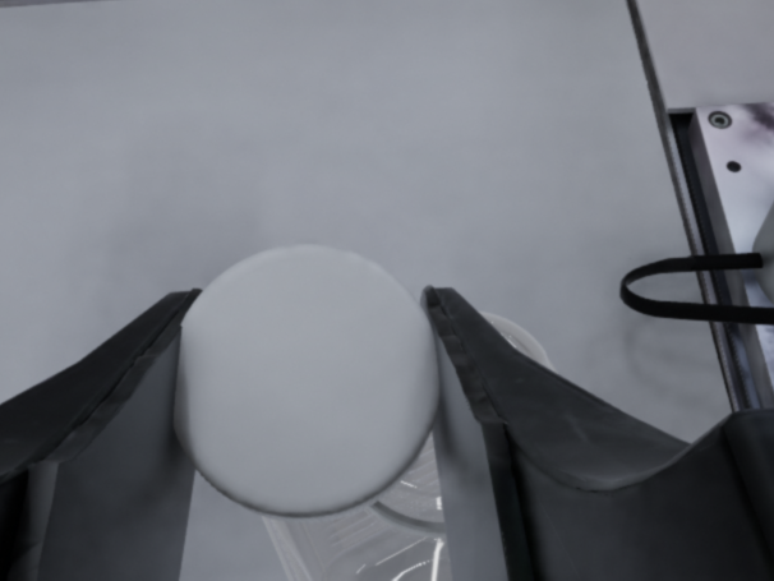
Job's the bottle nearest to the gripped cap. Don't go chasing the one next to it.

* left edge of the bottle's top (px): (341, 410)

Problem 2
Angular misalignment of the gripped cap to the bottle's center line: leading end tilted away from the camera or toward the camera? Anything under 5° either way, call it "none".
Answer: away
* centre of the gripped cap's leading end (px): (309, 387)

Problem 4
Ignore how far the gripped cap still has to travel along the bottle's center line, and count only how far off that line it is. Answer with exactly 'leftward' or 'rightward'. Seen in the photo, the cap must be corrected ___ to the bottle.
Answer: rightward
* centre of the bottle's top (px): (440, 394)
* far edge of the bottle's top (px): (422, 307)
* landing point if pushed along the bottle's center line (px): (325, 437)
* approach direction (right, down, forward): [0.06, 0.56, 0.82]
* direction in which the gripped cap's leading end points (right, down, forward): [-0.02, 0.36, 0.93]
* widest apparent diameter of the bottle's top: 200 px
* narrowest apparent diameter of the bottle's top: 187 px

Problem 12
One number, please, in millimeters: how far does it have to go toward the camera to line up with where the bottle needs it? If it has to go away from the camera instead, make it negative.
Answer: -4.2 mm

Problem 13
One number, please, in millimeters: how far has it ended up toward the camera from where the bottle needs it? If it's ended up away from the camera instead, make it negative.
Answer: +4.2 mm
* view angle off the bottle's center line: 23°
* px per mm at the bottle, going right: 5.7

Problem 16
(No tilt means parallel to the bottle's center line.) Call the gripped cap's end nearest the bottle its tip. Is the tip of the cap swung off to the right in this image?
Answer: No.

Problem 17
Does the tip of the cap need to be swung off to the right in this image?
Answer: Yes.
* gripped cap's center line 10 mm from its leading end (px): (305, 374)
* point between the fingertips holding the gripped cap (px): (309, 282)
